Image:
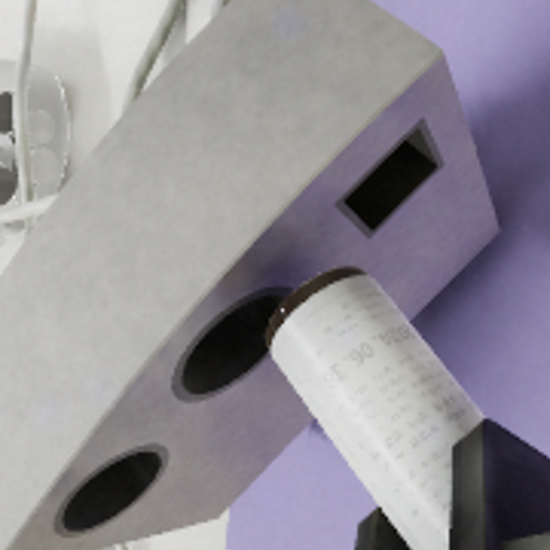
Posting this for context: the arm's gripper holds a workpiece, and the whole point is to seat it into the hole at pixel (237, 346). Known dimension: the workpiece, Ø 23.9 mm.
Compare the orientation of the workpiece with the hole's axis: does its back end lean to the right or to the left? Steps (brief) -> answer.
Leading end at (314, 305)
30 mm back along its center line: (408, 430)
If it were straight, that would be at (422, 420)
The difference has a component of 17.2 px to the left
At about 5.65 px/mm, that's 17.2 / 5.65 = 3.0 mm
Its back end leans asin(3.0 / 30) = 6° that way, so its leading end points to the right
=> left

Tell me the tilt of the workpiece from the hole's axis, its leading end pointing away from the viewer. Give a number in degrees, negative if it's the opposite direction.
+2

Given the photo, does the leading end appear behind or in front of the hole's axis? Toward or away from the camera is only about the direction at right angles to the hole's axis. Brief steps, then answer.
Leading end at (314, 305), hole at (237, 346)
Gap along the axis ≈ 8.8 mm
Pushed straight in, it lands at (286, 275)
Its miss has a component of 19.8 px toward the viewer
Scale that way ≈ 2.12 px/mm
Offset = 19.8 / 2.12 = 9.3 mm
=> in front
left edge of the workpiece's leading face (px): (265, 342)
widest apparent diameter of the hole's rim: 137 px
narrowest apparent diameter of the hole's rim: 56 px
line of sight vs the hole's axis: 66°
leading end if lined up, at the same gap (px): (263, 376)
